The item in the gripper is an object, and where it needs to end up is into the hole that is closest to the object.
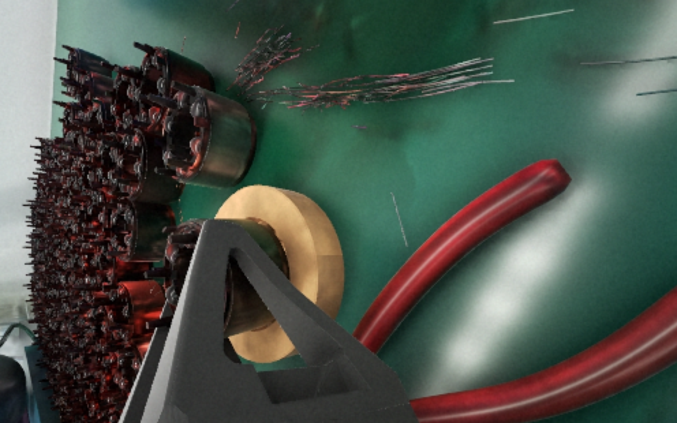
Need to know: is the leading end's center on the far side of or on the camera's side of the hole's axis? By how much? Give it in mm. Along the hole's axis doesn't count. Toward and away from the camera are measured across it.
camera's side, 7.5 mm
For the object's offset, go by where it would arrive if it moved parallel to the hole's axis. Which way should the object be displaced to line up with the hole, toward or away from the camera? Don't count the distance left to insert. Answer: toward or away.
away
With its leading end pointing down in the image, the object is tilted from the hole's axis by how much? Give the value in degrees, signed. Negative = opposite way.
-4
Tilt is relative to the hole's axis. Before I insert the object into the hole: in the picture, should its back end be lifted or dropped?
Lifted
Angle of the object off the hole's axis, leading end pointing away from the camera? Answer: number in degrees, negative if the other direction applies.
-1
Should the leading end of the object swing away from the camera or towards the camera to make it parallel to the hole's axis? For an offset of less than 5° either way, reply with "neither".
neither
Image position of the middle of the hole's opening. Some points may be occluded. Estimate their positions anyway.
(248, 274)
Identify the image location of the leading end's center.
(253, 273)
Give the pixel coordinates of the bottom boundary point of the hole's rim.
(251, 331)
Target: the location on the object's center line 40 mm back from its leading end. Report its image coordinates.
(171, 284)
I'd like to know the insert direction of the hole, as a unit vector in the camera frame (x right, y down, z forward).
[0.73, -0.03, 0.68]
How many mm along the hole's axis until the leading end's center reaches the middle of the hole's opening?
2.8 mm
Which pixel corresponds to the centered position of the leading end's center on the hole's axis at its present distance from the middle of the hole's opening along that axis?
(243, 274)
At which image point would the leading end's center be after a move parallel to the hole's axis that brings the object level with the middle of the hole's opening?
(258, 272)
